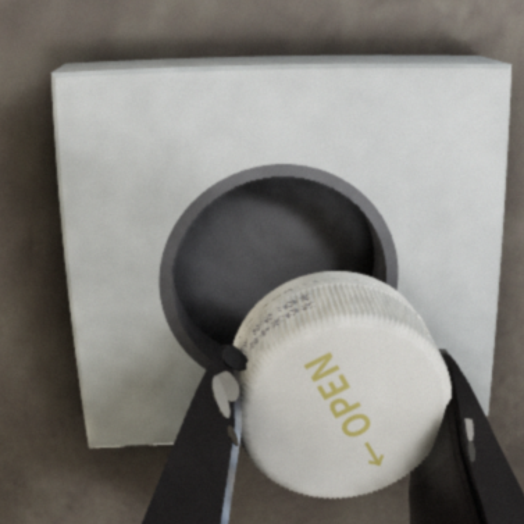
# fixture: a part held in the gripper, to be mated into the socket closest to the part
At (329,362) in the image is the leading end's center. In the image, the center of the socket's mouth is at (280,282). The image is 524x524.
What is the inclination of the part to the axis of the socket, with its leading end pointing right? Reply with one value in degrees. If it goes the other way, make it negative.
1.8
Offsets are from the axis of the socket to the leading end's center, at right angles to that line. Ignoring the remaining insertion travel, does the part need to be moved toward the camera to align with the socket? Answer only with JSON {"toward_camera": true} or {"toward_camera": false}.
{"toward_camera": true}
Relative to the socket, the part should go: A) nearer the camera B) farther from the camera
A
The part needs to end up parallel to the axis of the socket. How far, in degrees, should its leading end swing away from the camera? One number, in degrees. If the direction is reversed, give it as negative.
2.3
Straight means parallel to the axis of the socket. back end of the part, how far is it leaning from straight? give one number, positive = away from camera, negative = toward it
+2.3°
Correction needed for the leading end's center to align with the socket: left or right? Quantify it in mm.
Left, 2.9 mm
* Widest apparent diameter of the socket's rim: 216 px
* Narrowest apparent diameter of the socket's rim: 201 px
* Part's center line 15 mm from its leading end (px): (346,414)
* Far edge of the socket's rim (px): (314,373)
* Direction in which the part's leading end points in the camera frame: [-0.19, -0.33, 0.93]
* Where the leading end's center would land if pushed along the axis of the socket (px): (316,328)
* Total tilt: 2.9°
